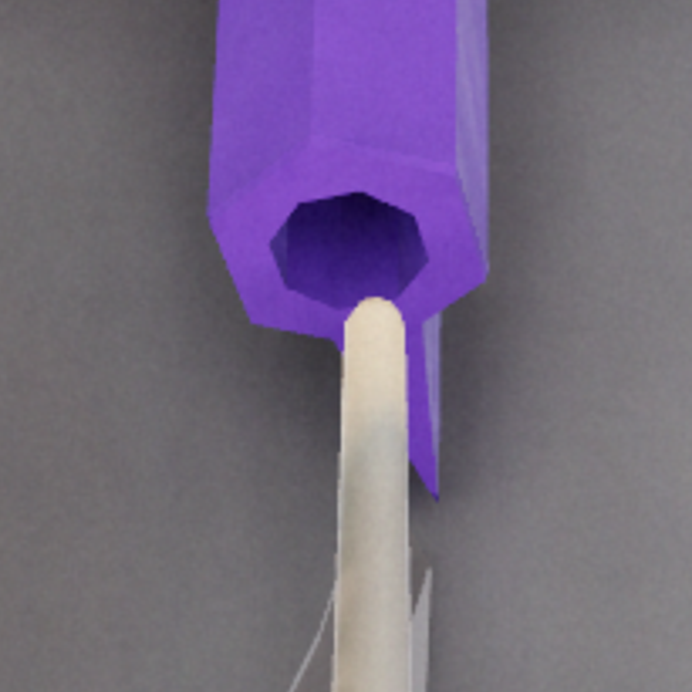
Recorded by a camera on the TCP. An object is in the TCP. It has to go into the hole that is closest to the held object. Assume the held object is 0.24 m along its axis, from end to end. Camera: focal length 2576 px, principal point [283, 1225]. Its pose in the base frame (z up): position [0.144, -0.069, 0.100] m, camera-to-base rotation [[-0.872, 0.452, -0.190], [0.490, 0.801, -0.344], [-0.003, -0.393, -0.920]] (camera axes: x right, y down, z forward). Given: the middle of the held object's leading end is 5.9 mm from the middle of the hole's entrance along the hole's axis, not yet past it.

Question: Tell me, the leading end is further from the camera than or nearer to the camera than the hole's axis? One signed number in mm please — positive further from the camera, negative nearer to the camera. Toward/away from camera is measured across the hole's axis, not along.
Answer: -2.0
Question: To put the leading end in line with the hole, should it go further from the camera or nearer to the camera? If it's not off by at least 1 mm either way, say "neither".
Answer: Further
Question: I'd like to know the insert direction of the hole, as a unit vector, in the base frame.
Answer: [-0.52, -0.86, 0.00]
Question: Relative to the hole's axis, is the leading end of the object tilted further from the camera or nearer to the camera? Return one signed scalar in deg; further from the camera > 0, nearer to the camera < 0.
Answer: -3
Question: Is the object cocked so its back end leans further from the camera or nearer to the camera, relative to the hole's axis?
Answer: Further
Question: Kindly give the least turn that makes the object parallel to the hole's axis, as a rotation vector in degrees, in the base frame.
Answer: [2, -1, -1]
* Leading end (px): [375, 310]
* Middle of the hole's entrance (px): [349, 252]
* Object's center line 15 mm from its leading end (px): [373, 549]
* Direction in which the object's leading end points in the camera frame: [0.02, -0.94, 0.35]
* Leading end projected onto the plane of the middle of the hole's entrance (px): [376, 225]
